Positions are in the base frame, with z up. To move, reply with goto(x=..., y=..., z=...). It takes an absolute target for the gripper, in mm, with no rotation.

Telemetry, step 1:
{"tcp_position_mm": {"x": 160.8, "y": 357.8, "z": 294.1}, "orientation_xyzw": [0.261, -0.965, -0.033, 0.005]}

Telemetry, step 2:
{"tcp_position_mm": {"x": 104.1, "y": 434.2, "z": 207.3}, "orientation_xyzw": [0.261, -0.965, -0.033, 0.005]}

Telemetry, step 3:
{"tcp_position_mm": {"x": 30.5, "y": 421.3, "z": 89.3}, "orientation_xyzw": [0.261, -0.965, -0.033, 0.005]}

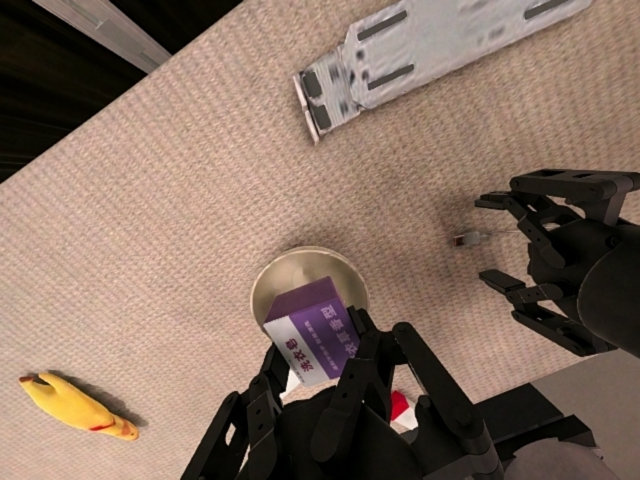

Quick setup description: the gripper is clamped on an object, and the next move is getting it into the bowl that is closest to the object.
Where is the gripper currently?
{"x": 30.5, "y": 421.3, "z": 89.3}
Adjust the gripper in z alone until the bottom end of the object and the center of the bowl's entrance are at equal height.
goto(x=30.5, y=421.3, z=87.7)
